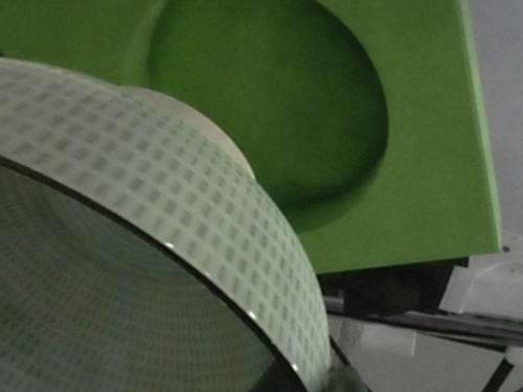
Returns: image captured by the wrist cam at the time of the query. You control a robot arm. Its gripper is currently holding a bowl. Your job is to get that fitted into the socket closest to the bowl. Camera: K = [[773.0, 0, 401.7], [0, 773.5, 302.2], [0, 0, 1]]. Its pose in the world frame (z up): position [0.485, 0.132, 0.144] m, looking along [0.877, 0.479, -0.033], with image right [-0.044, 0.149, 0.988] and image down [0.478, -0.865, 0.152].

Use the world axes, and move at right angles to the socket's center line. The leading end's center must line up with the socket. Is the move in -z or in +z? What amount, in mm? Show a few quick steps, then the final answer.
Move right ≈ 3.9 mm, along [-0.09, 0.04, 0.99]
Move down in the image ≈ 10.4 mm, along [0.90, -0.43, 0.10]
z: 3.9 × 0.99 + 10.4 × 0.1 = 4.9 mm
So: 4.9 mm +z

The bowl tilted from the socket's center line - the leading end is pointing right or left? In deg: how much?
7° right

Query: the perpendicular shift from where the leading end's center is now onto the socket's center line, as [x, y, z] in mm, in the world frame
[9.0, -4.3, 4.9]

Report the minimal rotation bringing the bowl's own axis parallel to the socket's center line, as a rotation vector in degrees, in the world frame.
[-5, 2, -14]

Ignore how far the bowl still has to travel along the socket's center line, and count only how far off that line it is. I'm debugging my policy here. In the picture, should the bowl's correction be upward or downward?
Downward

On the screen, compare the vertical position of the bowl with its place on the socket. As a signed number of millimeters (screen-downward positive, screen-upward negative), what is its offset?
-10.4 mm

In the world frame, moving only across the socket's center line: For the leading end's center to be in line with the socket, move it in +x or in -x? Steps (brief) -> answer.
Move right ≈ 3.9 mm, along [-0.09, 0.04, 0.99]
Move down in the image ≈ 10.4 mm, along [0.90, -0.43, 0.10]
x: 3.9 × -0.09 + 10.4 × 0.9 = 9.0 mm
So: +x

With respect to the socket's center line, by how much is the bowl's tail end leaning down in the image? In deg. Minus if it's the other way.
+13
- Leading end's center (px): (162, 175)
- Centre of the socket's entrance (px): (254, 118)
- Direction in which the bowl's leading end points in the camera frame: [0.23, -0.73, 0.64]
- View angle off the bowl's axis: 49°
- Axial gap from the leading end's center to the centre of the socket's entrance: 60.2 mm
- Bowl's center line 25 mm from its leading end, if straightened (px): (117, 229)
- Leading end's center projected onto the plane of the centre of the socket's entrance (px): (237, 84)
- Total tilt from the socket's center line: 15°
